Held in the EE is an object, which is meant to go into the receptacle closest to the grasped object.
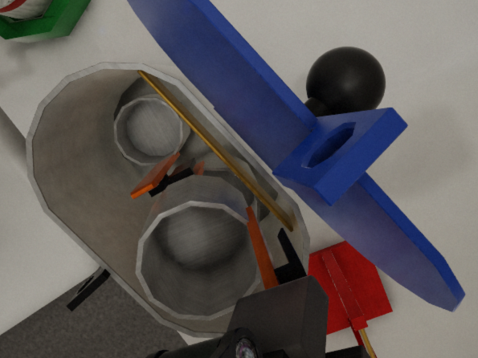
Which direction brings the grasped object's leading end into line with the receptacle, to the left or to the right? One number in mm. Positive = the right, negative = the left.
+5.9
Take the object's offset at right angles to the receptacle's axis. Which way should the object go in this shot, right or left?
It should go right.
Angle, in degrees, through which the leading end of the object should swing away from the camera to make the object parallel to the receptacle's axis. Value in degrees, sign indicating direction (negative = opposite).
-2
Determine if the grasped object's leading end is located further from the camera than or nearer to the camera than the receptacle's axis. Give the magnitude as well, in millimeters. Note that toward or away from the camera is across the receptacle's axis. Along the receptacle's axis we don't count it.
nearer, 19.5 mm
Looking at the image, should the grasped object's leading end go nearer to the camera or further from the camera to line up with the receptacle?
further
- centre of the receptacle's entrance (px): (215, 210)
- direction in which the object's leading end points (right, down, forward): [-0.07, -0.14, 0.99]
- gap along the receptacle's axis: 69.9 mm
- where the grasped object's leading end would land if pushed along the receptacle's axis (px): (212, 180)
